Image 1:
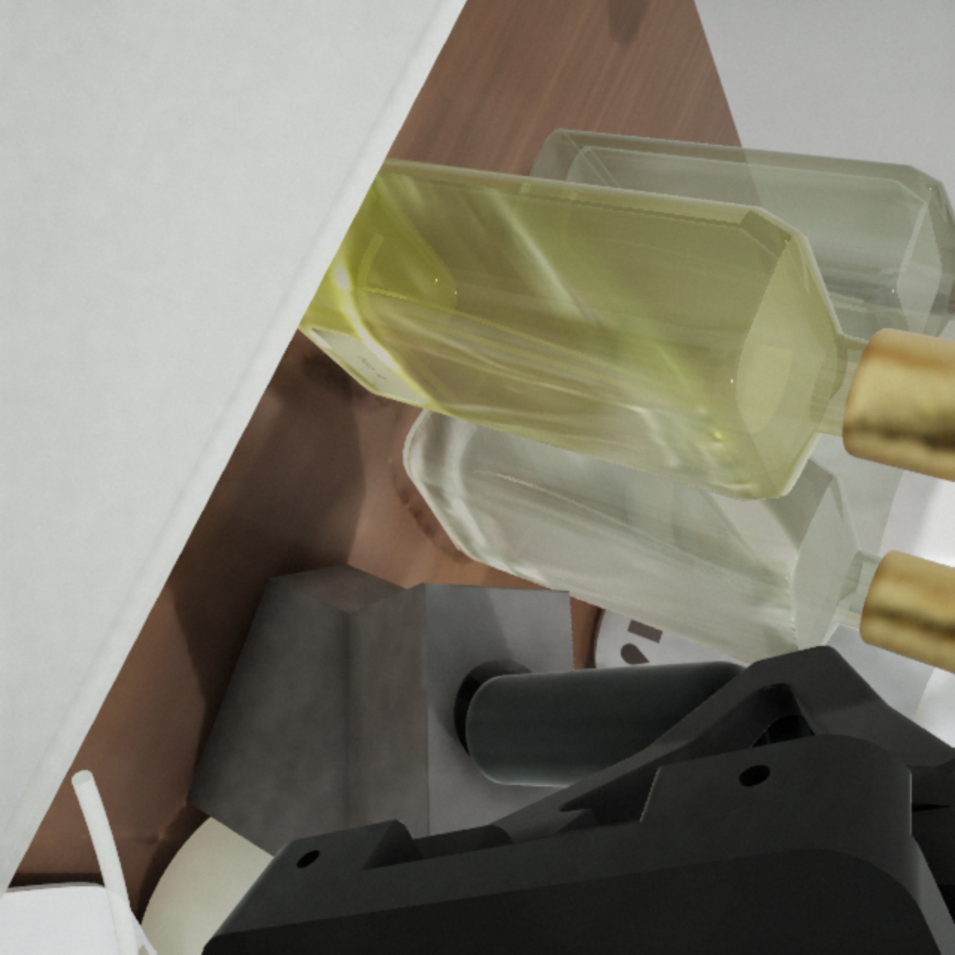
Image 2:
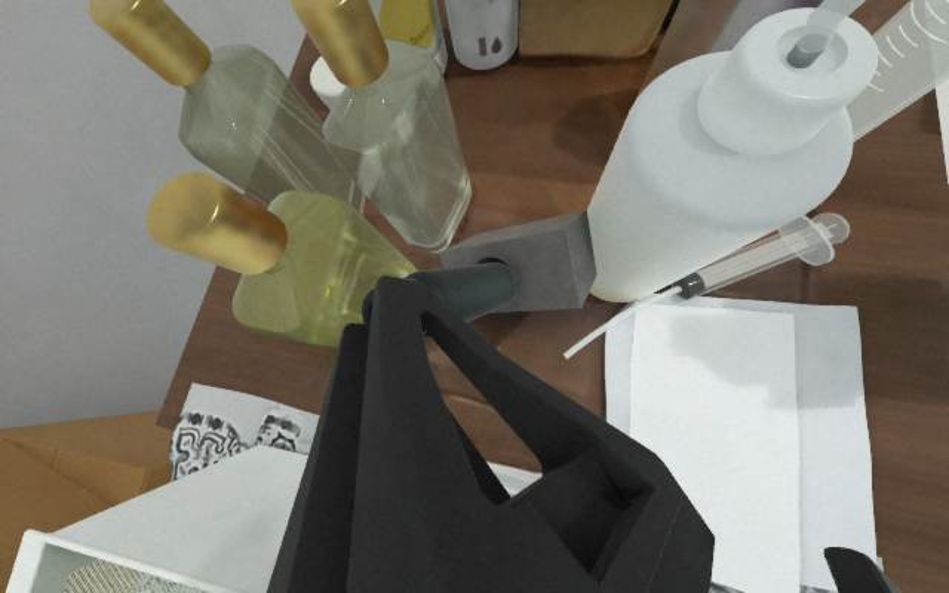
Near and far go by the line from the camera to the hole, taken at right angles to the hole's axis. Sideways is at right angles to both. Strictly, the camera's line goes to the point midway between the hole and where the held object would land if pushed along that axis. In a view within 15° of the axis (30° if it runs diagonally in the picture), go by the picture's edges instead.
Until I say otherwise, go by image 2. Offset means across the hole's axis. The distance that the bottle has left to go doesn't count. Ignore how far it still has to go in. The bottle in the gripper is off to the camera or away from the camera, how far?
To the camera, 1.8 mm.

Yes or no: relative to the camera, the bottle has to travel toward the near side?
No

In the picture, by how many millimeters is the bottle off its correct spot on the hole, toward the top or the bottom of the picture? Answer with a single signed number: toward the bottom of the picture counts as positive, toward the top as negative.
+3.5 mm

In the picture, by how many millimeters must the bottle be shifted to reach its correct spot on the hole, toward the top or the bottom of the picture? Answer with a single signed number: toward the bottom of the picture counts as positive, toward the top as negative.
-3.5 mm

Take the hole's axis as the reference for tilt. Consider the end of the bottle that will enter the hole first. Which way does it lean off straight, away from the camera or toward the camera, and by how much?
Away from the camera, 9.1°

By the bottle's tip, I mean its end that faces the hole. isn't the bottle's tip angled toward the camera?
no

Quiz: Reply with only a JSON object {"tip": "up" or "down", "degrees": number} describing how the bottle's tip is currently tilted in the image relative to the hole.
{"tip": "down", "degrees": 11.1}

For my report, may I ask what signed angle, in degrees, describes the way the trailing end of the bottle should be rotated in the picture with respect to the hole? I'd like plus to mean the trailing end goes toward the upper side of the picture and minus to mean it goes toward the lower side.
-11.1°

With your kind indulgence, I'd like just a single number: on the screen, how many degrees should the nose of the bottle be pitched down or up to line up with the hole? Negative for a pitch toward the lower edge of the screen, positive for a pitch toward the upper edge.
+11.1°
